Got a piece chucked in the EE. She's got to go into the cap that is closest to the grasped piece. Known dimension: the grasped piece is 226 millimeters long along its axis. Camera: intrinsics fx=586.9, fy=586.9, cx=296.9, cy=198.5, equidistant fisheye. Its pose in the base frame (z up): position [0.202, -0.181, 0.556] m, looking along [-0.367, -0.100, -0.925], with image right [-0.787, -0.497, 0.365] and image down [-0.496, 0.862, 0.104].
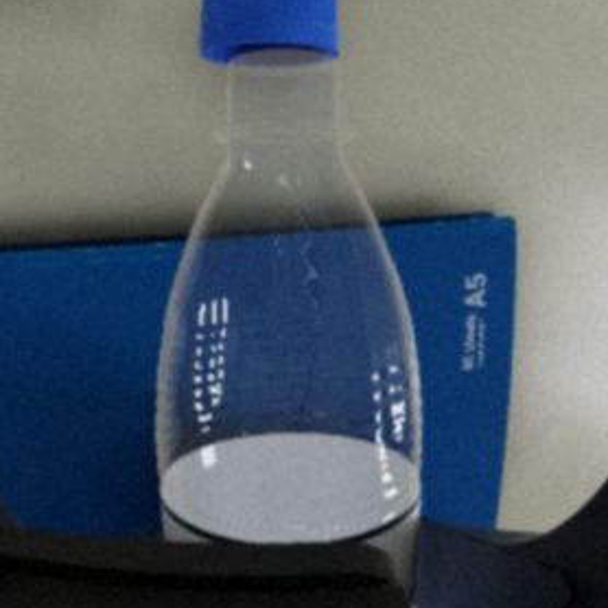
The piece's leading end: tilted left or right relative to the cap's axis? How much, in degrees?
1° left
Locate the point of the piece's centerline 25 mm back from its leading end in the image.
(284, 171)
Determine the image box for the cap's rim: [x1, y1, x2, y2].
[211, 42, 326, 65]
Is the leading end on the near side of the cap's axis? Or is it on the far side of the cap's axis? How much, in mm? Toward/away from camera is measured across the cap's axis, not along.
Hard to tell from this view: probably between 6 mm to the near side and 6 mm to the far side. I'd look again from closer, or from another side.
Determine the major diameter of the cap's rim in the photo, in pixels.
115
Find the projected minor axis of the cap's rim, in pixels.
23
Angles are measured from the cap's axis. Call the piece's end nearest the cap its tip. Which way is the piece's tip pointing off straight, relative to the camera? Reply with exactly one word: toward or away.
away
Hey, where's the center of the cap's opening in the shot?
(269, 55)
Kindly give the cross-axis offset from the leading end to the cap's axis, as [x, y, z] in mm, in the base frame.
[3.4, 1.9, 1.7]
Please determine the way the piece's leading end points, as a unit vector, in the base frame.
[0.50, -0.86, -0.14]
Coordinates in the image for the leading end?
(283, 63)
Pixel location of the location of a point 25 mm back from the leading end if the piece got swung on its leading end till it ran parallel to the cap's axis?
(283, 171)
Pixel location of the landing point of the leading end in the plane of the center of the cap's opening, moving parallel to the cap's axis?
(283, 57)
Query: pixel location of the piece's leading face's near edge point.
(283, 48)
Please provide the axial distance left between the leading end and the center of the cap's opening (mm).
1
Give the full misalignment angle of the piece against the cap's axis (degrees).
4
